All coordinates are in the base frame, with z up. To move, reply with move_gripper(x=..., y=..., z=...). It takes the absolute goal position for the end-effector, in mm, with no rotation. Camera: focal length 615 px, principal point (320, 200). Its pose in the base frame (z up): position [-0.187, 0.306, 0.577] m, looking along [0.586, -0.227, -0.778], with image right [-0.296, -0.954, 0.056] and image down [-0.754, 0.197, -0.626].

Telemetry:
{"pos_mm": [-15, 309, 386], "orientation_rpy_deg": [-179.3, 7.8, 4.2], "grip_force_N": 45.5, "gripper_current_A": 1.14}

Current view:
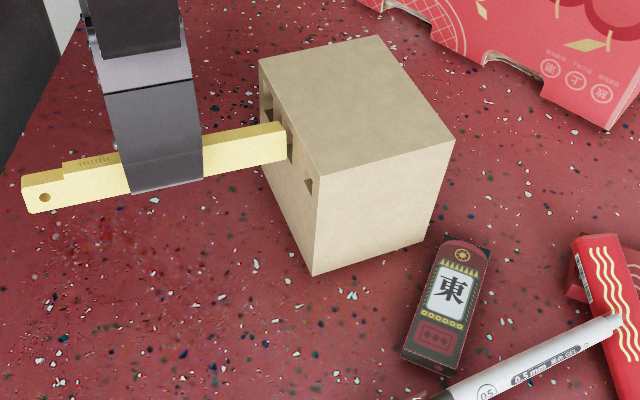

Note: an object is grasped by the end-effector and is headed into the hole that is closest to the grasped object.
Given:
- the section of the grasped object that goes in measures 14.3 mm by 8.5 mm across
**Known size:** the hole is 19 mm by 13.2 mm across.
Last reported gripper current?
1.14 A
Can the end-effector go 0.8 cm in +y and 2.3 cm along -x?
move_gripper(x=-38, y=317, z=386)
